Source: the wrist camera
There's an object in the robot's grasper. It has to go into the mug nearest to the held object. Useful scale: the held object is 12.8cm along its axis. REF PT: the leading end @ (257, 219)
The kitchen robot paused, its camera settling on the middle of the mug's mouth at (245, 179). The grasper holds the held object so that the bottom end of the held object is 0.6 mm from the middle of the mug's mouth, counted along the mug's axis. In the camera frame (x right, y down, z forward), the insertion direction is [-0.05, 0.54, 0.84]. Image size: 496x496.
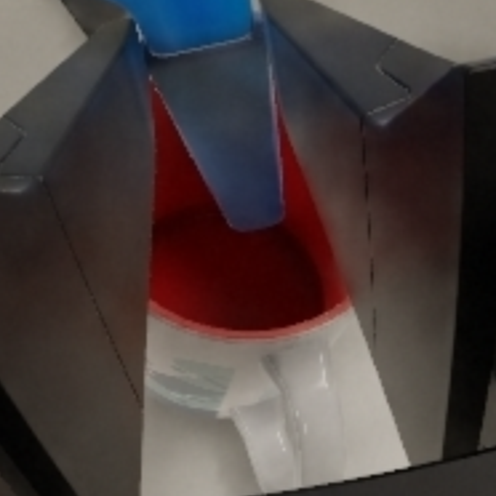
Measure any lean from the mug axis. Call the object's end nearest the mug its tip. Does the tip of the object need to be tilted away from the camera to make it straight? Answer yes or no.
no
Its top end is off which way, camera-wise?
Toward the camera.
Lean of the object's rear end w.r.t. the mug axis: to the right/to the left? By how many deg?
13° left
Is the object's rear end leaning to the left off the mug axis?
yes
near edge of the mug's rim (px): (207, 326)
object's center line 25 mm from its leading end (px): (243, 171)
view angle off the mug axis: 30°
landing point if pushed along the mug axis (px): (257, 220)
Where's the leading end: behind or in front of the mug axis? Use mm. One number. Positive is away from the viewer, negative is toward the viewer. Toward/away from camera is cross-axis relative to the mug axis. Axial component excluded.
-10.1
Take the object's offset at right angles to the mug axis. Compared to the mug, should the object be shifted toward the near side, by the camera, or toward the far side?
Toward the far side, 10.1 mm.
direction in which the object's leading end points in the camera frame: [0.19, 0.50, 0.85]
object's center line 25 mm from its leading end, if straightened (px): (272, 166)
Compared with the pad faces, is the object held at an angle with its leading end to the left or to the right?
right
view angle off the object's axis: 24°
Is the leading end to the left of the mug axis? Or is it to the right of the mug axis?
right
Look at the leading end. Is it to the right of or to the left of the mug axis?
right
